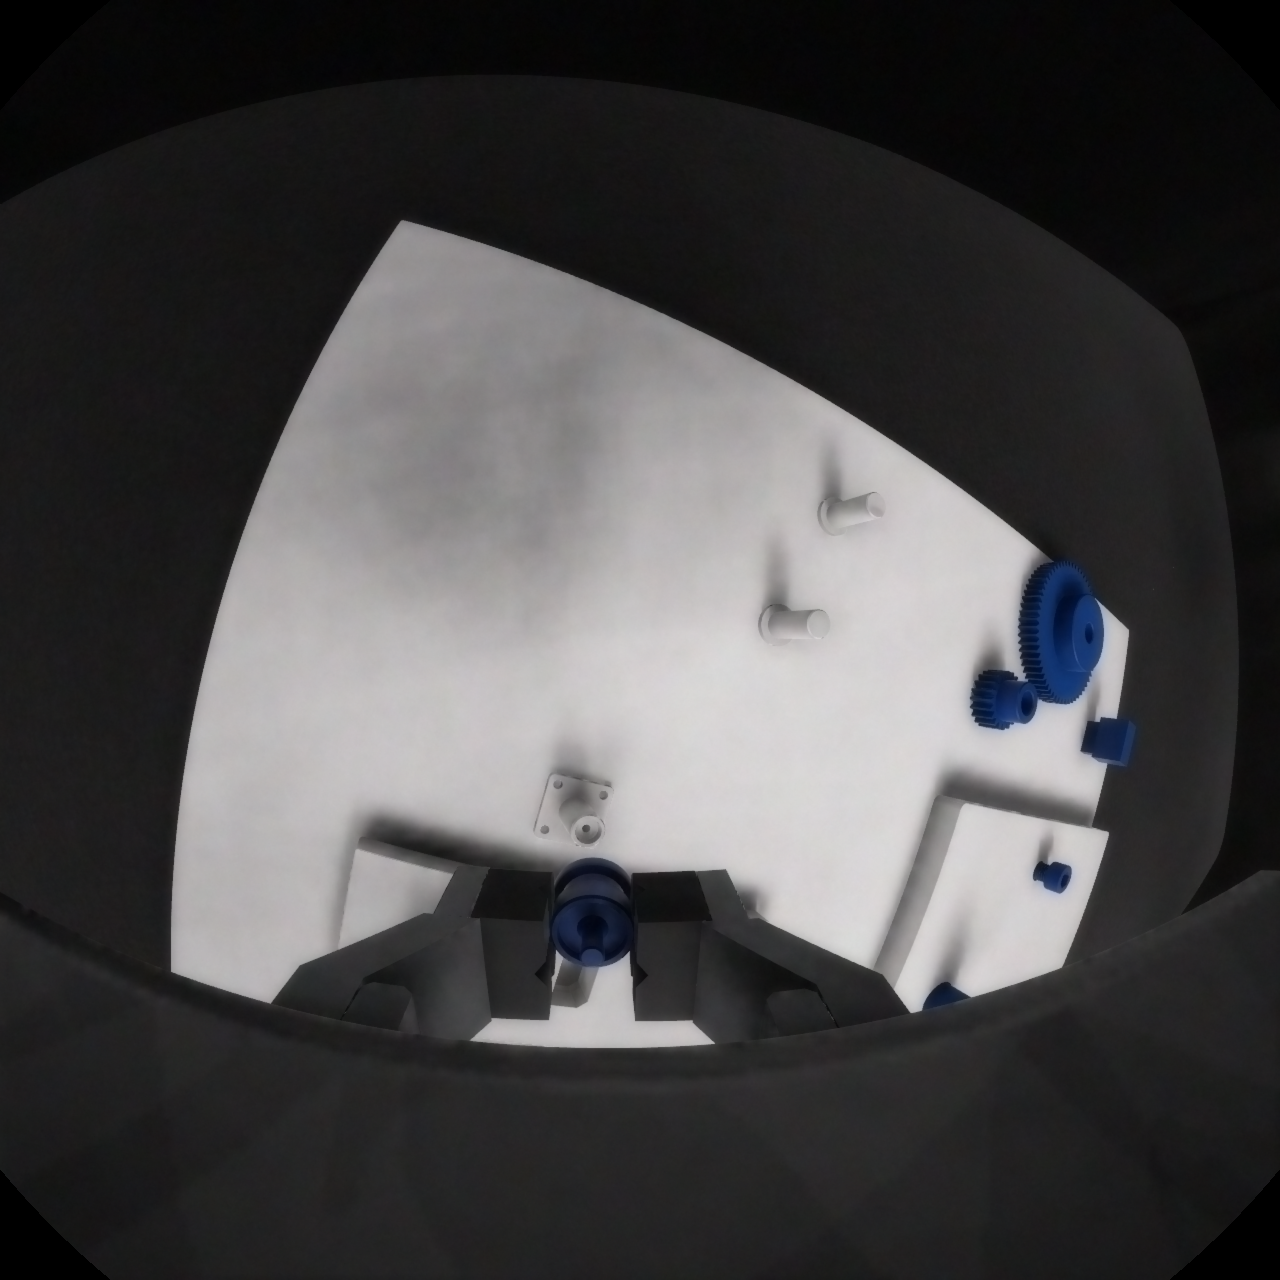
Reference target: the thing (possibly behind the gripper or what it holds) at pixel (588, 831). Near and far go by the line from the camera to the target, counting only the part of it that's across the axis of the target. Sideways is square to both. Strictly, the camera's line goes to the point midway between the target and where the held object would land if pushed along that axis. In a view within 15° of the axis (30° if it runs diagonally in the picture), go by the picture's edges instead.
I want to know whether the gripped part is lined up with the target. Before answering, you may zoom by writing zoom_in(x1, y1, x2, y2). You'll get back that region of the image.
zoom_in(480, 780, 710, 1010)
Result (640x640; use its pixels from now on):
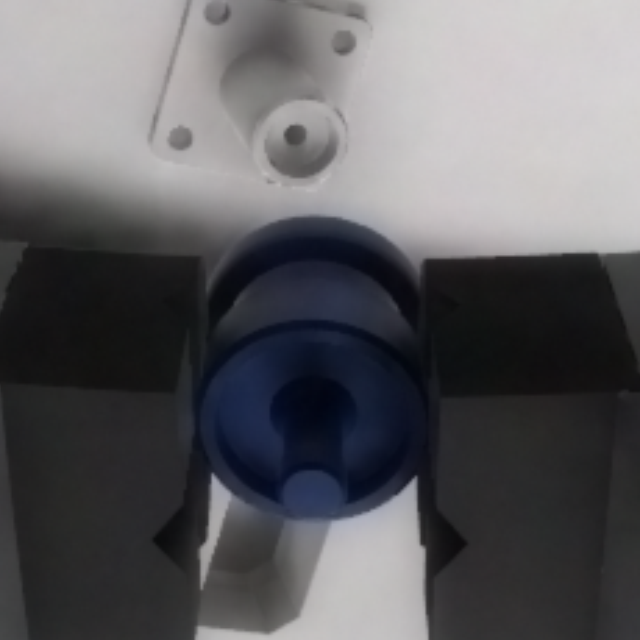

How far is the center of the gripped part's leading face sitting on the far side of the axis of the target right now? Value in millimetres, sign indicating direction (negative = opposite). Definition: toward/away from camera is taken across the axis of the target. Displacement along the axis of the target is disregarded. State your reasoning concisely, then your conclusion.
Leading end at (316, 314), target at (301, 143)
Gap along the axis ≈ 32.9 mm
Pushed straight on, it lands at (216, 147)
Its miss has a component of 42.8 px to the near side
Scale that way ≈ 11.14 px/mm
Offset = 42.8 / 11.14 = 3.8 mm
Answer: -3.8

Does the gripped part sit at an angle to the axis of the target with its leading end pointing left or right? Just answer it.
right

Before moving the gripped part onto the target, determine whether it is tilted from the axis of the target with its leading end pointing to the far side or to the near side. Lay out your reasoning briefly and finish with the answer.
Leading end at (316, 314)
20 mm back along its center line: (312, 470)
If it were straight, that would be at (413, 469)
The difference has a component of 46.3 px to the near side
At about 15.66 px/mm, that's 46.3 / 15.66 = 3.0 mm
Its rear end leans asin(3.0 / 20) = 9° that way, so its leading end points to the far side
Answer: far side

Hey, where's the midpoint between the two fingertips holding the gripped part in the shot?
(313, 349)

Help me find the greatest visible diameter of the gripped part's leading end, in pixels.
226 px

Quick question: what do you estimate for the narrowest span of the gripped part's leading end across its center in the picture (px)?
197 px

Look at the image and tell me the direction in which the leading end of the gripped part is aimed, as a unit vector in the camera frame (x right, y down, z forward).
[-0.07, 0.01, 1.00]
